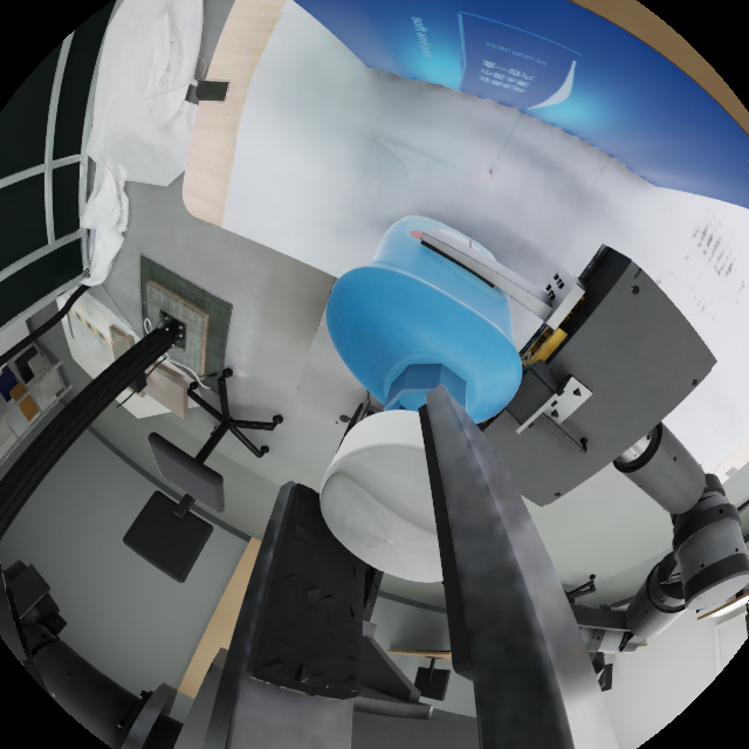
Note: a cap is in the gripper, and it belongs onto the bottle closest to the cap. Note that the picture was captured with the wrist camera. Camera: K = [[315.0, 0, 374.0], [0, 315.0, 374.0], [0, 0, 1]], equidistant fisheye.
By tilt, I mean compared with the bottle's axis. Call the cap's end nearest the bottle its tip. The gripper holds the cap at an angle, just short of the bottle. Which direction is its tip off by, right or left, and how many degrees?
Left, 4 degrees
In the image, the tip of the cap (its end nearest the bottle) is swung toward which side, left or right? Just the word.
left
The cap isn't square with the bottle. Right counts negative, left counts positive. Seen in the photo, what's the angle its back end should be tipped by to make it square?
4°
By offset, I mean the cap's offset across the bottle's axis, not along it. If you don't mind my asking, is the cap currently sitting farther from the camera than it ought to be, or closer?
closer
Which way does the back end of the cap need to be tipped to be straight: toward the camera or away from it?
The back end needs to be tipped away from the camera.
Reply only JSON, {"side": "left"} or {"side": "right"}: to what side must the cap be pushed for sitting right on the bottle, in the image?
{"side": "right"}
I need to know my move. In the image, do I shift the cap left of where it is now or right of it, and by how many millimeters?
Right of it, 4 mm
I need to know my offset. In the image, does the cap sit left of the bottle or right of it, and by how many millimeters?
Left of it, 4 mm
